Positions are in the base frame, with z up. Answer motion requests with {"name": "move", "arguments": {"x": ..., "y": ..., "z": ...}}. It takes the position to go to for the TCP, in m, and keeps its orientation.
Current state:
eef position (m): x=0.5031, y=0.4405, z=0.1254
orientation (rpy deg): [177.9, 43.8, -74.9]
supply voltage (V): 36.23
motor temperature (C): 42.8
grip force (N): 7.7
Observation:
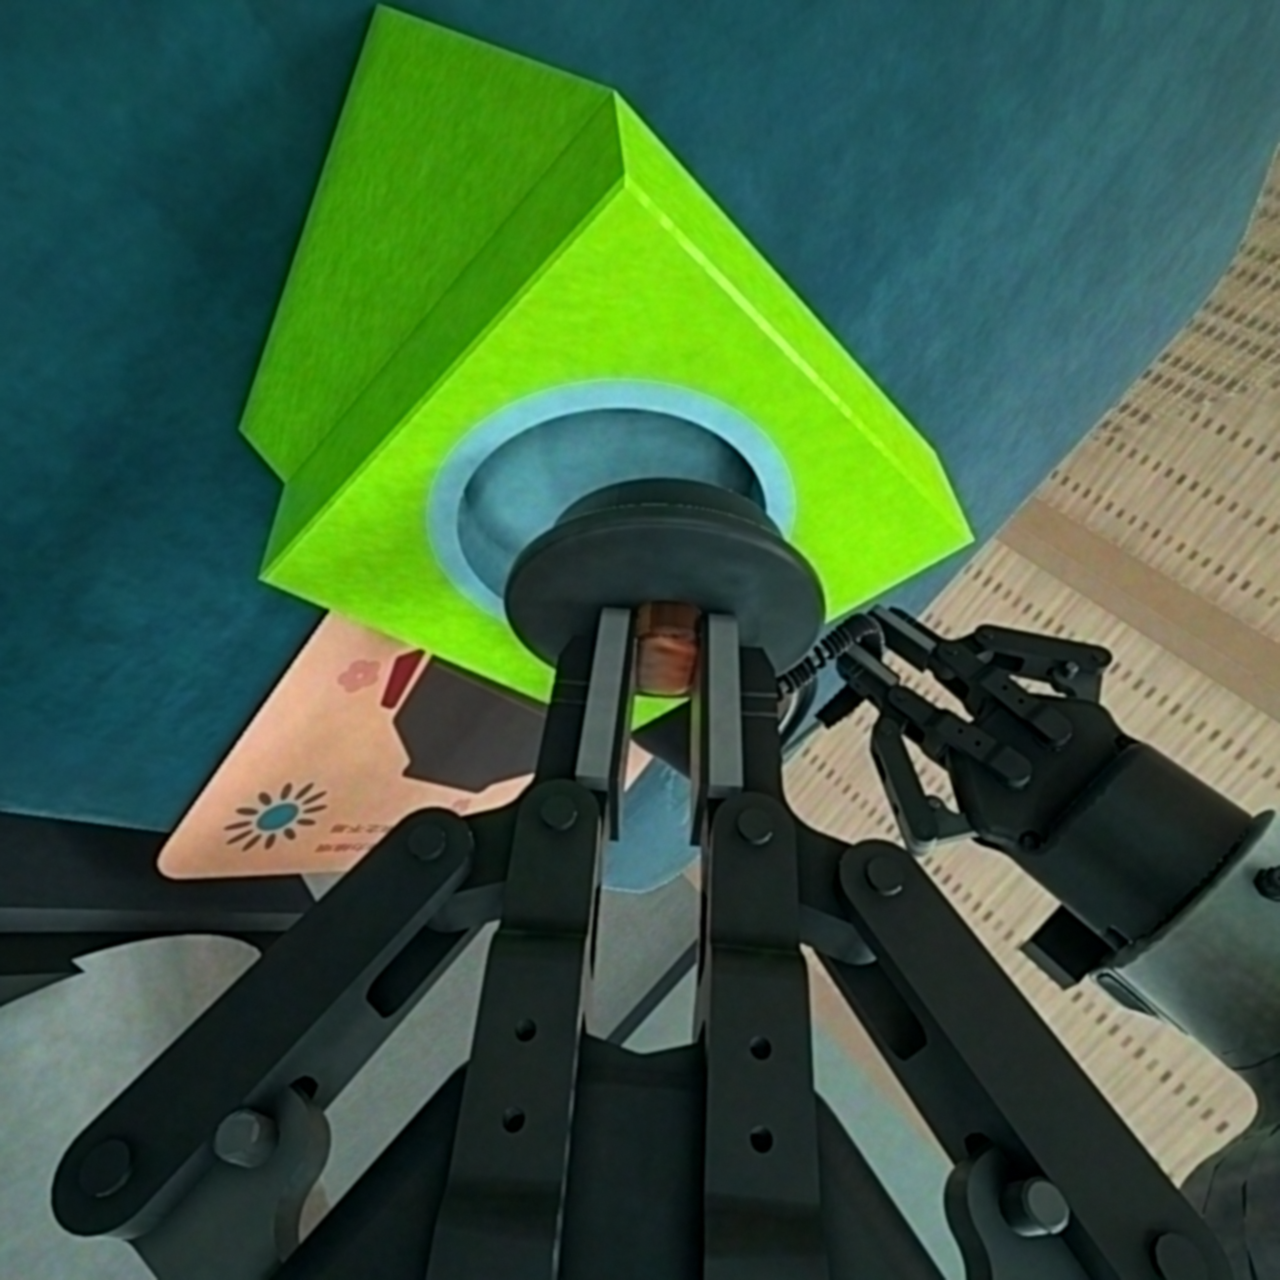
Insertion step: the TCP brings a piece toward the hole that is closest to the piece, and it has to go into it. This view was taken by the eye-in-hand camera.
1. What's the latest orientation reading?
[177.9, 43.8, -74.9]

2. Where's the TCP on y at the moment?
0.4405 m

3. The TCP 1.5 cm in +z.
{"name": "move", "arguments": {"x": 0.5031, "y": 0.4405, "z": 0.1404}}
